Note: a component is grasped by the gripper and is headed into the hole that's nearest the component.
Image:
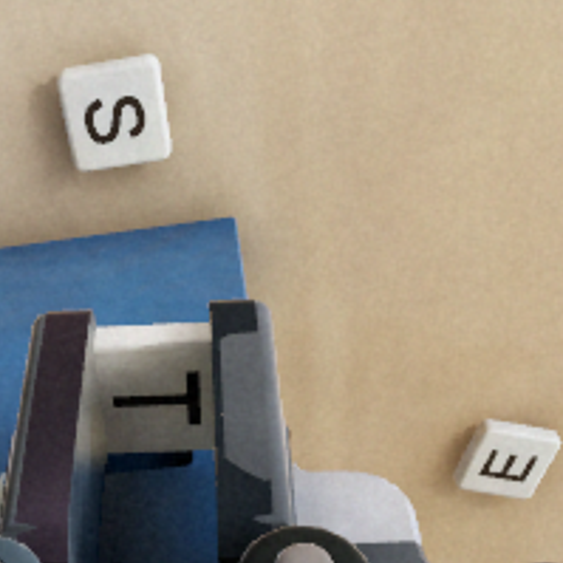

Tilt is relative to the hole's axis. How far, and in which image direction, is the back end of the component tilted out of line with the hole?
4° to the right
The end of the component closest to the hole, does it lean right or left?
It leans left.
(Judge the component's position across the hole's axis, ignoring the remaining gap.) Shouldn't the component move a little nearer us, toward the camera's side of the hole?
No
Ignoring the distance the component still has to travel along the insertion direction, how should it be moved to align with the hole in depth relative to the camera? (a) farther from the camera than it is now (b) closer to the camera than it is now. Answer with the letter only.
a
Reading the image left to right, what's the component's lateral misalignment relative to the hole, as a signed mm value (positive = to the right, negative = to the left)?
+6 mm
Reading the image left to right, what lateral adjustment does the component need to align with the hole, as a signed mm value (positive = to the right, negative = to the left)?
-6 mm
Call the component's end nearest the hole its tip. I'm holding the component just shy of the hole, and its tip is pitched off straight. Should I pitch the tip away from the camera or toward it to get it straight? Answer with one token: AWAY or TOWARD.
TOWARD
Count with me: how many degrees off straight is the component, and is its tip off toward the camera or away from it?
6 degrees, away from the camera.
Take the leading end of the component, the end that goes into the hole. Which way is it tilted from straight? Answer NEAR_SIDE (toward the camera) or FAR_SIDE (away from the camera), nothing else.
FAR_SIDE
